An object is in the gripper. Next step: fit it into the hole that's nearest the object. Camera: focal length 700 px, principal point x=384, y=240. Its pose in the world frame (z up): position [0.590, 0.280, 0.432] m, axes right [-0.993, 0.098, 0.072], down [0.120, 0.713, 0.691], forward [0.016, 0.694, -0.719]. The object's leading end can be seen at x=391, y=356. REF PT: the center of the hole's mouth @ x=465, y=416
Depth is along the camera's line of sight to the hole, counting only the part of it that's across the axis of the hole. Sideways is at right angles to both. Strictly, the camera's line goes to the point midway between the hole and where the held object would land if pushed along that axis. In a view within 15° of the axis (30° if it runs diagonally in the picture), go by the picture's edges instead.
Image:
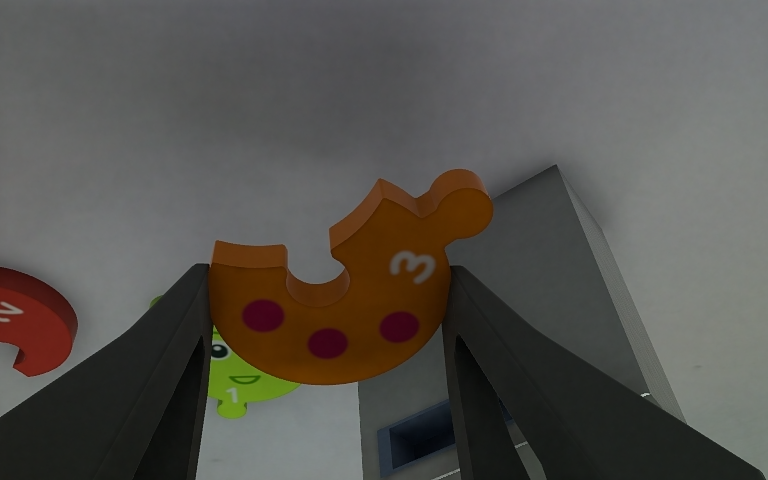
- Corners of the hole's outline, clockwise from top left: x=389, y=428, x=541, y=360, x=553, y=401, x=392, y=469
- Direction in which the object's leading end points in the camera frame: [0.52, 0.69, 0.51]
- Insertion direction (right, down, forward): [0.58, 0.56, 0.59]
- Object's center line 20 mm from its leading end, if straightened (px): x=336, y=311
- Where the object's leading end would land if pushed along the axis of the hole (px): x=462, y=412
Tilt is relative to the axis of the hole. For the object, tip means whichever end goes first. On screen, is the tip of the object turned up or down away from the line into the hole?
down
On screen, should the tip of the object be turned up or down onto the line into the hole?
up
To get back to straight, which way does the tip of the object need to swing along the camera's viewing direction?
Away from the camera
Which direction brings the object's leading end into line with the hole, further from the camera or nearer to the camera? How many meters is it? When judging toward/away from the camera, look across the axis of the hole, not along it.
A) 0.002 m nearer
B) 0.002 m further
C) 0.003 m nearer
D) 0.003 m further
A
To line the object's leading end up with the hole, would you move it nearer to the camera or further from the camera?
Nearer
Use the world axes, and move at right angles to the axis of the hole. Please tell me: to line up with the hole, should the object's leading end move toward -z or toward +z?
+z
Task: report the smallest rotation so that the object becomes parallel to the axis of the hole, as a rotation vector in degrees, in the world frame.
[-7, -4, 5]
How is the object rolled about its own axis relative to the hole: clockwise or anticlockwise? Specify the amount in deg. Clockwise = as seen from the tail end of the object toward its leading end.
8° anticlockwise
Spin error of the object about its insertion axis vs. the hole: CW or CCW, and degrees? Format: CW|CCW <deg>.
CCW 8
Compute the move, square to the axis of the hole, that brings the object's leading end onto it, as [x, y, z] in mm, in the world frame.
[-0.7, -0.4, 1.4]
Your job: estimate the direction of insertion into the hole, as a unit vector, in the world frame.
[-0.50, 0.87, 0.00]
